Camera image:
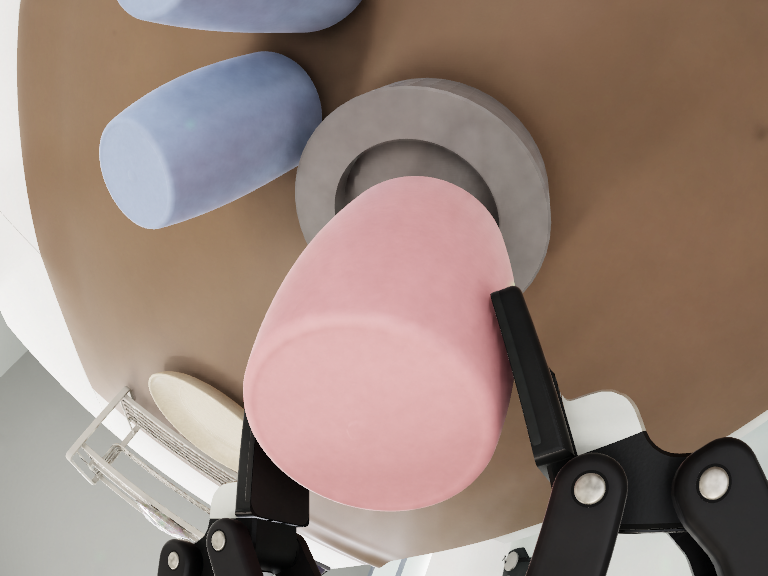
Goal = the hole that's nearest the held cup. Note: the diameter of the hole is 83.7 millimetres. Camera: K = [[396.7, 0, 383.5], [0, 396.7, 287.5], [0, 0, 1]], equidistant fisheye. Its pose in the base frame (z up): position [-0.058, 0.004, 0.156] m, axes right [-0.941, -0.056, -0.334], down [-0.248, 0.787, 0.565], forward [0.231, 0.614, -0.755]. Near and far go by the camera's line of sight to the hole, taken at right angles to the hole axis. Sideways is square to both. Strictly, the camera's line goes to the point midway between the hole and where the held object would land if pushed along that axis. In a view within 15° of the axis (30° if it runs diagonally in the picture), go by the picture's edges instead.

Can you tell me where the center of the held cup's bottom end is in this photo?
(416, 266)

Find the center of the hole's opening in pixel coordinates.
(412, 222)

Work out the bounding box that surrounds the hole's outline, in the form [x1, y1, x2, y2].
[334, 139, 499, 293]

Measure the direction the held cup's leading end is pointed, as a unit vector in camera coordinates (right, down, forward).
[0.17, -0.36, 0.92]

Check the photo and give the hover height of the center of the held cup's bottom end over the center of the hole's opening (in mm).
28.0 mm

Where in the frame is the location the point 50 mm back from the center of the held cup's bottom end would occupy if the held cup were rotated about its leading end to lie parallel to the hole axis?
(375, 344)

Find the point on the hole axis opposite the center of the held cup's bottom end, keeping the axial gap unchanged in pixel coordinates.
(394, 251)

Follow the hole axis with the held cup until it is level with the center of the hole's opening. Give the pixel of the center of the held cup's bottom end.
(431, 236)

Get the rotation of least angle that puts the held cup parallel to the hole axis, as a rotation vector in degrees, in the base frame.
[-16, 8, 0]

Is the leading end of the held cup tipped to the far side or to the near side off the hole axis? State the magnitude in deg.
far side, 18 degrees

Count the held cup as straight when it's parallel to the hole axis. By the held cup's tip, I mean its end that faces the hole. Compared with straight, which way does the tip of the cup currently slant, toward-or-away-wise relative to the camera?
Away from the camera

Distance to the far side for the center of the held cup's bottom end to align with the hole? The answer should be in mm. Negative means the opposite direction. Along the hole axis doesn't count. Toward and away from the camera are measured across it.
-1.5

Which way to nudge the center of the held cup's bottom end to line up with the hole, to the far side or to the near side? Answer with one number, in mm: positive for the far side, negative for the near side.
-1.5

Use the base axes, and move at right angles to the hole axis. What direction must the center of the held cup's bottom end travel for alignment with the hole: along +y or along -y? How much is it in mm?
-y, 5.3 mm

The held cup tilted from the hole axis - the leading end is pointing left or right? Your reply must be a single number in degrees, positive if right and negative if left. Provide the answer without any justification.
-2

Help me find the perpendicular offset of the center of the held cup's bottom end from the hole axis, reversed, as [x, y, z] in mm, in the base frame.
[10.2, -5.3, 0.0]
